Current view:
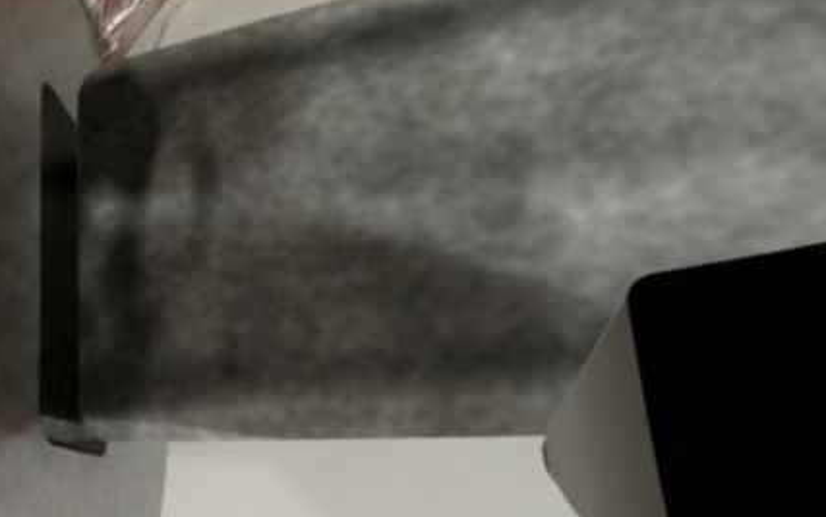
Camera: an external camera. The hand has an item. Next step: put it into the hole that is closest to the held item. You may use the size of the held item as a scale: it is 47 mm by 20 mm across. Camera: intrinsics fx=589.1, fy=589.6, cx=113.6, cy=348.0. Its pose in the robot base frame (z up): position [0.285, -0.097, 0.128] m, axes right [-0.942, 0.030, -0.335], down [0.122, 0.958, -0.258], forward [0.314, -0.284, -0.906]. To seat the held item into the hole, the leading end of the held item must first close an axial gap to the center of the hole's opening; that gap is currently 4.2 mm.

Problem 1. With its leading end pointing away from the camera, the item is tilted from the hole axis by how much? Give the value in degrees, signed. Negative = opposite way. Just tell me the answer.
4.2

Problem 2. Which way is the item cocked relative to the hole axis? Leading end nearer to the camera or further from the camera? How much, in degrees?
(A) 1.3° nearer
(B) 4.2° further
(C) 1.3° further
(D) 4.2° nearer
B
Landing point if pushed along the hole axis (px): (74, 270)
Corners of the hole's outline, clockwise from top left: (41, 70), (100, 161), (108, 459), (39, 441)
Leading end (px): (103, 265)

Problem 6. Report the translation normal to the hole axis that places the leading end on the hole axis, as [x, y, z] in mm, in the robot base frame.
[0.0, 0.0, -0.5]
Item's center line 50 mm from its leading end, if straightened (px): (538, 188)

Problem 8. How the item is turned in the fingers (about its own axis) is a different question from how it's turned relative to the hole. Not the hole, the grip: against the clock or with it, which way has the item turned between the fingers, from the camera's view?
against

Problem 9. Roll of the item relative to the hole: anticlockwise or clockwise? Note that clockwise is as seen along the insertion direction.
Anticlockwise

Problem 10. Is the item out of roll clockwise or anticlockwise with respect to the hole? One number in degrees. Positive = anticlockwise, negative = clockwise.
6.5
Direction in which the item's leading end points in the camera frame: [-0.92, 0.08, 0.38]
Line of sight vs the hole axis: 69.2°

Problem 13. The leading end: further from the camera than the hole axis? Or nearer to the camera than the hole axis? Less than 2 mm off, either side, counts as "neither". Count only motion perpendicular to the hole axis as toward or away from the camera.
neither

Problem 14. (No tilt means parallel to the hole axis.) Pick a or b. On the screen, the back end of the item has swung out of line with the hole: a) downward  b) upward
a

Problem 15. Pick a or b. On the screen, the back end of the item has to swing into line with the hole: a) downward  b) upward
b

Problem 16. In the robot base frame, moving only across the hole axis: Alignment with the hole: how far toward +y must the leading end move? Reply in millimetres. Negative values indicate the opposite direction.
0.0

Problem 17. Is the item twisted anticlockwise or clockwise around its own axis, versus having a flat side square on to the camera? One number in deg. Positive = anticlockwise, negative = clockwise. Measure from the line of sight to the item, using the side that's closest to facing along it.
-18.7

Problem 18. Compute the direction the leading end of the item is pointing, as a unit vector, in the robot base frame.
[1.00, -0.06, -0.05]
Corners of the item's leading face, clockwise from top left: (70, 70), (126, 141), (132, 436), (72, 435)
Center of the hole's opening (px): (76, 272)
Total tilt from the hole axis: 4.6°
